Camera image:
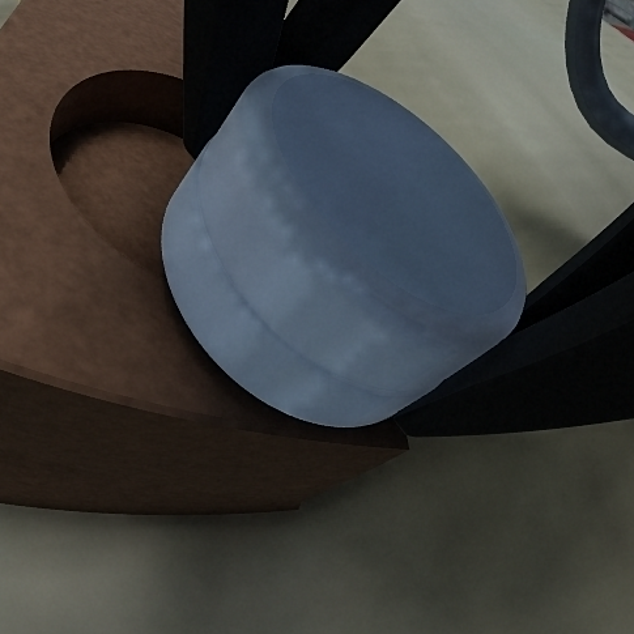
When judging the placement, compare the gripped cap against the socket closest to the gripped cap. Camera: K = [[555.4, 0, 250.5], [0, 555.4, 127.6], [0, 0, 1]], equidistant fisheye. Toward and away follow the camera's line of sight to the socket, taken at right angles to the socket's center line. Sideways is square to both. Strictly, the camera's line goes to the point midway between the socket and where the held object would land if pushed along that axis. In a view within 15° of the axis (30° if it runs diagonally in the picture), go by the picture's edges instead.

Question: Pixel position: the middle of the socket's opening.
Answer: (194, 166)

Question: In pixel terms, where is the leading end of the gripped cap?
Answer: (306, 281)

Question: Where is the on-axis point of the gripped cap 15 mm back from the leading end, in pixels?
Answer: (378, 209)

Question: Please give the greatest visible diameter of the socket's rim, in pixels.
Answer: 296

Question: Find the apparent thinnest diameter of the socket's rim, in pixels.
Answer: 186

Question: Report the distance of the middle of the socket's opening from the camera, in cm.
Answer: 8.1 cm

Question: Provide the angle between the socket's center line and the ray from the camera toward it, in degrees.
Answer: 52

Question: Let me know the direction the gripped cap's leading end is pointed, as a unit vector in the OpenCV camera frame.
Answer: [-0.50, 0.70, 0.51]

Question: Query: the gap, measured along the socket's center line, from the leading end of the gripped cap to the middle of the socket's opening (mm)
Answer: 2.7

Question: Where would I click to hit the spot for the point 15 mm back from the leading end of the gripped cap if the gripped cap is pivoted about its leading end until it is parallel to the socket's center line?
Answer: (377, 208)

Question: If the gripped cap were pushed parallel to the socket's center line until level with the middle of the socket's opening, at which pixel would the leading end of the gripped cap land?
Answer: (295, 292)

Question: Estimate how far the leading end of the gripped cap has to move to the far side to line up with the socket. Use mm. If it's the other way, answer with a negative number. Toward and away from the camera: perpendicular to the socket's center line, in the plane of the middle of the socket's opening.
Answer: 7.8

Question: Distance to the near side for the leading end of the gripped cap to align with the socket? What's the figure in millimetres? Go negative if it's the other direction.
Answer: -7.8

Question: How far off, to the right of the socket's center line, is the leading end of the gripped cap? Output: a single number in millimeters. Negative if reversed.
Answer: 21.9

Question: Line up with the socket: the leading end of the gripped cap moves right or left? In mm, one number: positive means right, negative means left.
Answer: -21.9
